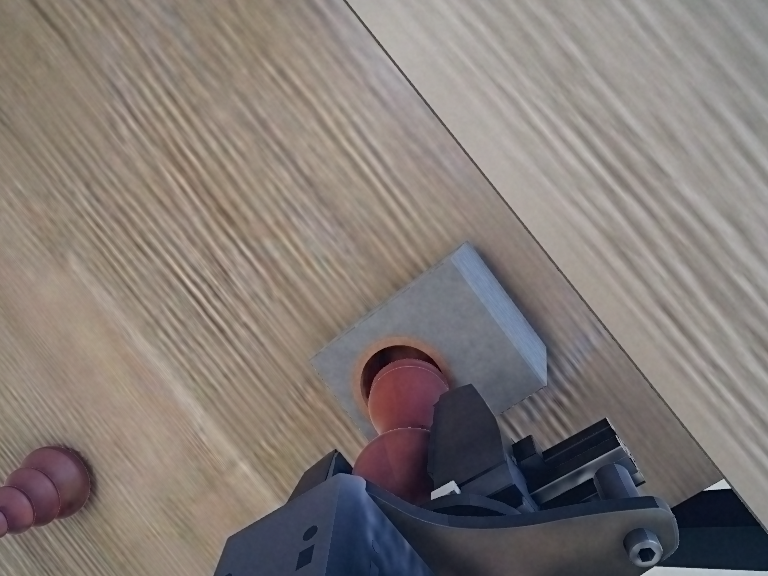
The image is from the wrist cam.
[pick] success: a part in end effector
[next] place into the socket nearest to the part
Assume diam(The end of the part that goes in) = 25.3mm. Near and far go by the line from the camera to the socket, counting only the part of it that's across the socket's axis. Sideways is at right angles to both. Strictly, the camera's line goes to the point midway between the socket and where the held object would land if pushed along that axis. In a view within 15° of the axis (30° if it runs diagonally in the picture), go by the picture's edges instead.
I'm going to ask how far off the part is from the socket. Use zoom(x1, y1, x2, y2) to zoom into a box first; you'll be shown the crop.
zoom(340, 270, 590, 520)
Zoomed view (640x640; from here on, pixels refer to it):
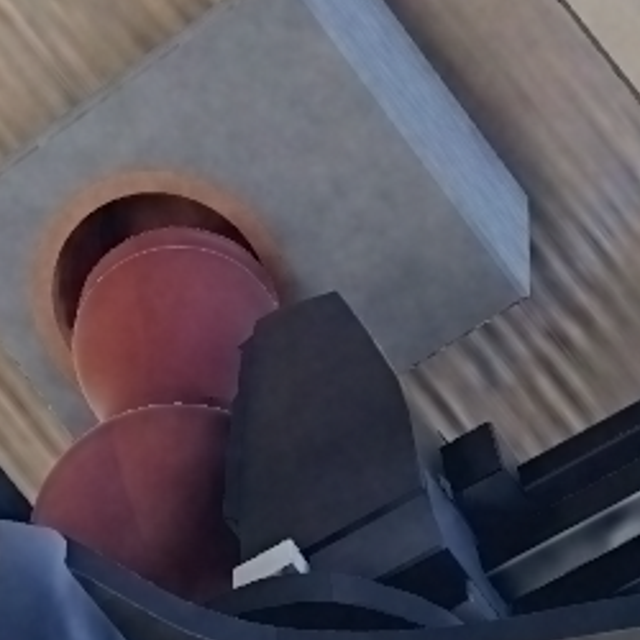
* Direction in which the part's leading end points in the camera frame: [0.03, -0.33, 0.94]
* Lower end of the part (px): [178, 315]
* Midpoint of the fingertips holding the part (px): [177, 462]
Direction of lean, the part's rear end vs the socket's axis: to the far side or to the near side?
Far side
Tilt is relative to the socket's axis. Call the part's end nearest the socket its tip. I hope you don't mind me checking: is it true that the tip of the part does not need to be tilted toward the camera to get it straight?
Yes
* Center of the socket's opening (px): [159, 300]
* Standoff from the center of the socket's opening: 4.4 mm
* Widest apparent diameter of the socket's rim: 224 px
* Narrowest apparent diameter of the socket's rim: 206 px
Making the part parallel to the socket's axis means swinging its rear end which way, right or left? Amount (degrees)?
14° left
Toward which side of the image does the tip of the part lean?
Left
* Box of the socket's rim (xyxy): [52, 192, 269, 405]
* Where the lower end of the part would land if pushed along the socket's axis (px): [185, 303]
